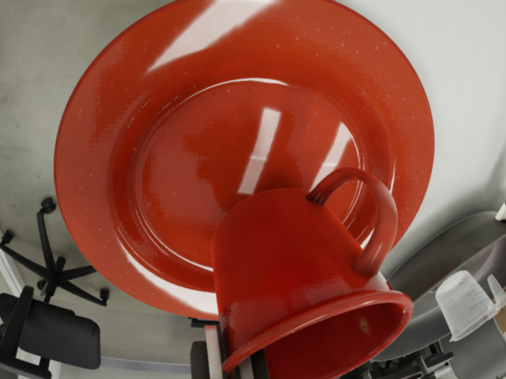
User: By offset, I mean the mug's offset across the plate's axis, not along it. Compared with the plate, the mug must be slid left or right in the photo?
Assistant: Left
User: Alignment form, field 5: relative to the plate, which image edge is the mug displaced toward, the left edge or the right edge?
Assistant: Right edge
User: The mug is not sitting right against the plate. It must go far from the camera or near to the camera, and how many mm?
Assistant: Near to the camera, by 12 mm.
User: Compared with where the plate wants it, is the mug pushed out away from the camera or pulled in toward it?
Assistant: Pushed out
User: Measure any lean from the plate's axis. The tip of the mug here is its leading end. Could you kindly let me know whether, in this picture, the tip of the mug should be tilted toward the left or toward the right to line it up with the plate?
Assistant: The tip should be tilted toward the right.
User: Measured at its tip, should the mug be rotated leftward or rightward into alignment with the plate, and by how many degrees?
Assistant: Rightward, 4.7°
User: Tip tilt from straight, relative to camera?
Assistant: 1.7° away from the camera.
